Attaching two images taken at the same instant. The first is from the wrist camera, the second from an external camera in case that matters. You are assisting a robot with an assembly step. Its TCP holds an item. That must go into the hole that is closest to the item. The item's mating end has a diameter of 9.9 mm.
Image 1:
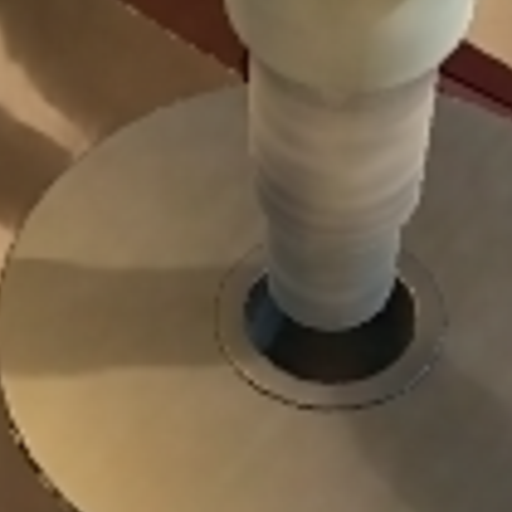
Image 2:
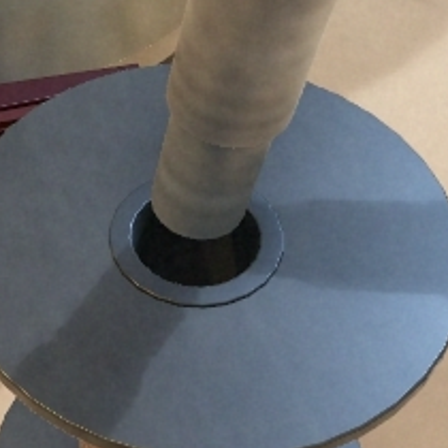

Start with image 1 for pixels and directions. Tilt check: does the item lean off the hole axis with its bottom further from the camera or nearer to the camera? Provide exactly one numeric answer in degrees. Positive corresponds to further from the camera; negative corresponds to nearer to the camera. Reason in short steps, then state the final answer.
If it were straight, the item would be seen about 32° from end-on
It's seen about 24° from end-on
Its rear end leans 32 - 24 = 8° nearer to the camera, so its bottom points further from the camera
Final answer: 8
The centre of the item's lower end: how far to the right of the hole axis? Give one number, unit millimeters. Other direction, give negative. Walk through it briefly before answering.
Bottom at (329, 281), hole at (330, 314)
Gap along the axis ≈ 5.6 mm
Pushed straight in, it lands at (328, 314)
Its miss has a component of 1.5 px to the left
Scale that way ≈ 12.32 px/mm
Offset = 1.5 / 12.32 = 0.1 mm
Final answer: -0.1
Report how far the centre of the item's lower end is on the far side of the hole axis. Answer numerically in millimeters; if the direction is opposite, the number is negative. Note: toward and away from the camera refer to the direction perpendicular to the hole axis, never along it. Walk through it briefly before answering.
Image 1: bottom at (329, 281), hole at (330, 314)
Image 2: bottom at (196, 205), hole at (195, 235)
Let g be the gap along the axis, d the offset away from image 1's camera, and s the offset to the right in image 1
s ≈ -0.1 mm
In image 1 it looks 2.9 mm out along the axis: 0.51 g + 0.86 d = 2.9
In image 2 it looks -0.1 mm across the axis (right is positive): -0.84 d + 0.55 s = -0.1
Solving: g = 5.6 mm, d = 0.1 mm
Final answer: 0.1
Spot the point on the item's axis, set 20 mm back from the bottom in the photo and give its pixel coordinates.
(336, 173)
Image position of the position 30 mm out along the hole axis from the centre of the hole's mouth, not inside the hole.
(337, 109)
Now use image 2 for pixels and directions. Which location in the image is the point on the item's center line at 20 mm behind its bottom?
(231, 91)
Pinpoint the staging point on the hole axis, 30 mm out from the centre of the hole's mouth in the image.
(210, 47)
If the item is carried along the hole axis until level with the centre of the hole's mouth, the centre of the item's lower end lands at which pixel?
(193, 235)
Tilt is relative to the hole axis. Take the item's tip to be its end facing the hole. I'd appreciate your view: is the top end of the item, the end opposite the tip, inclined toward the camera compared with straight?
Yes
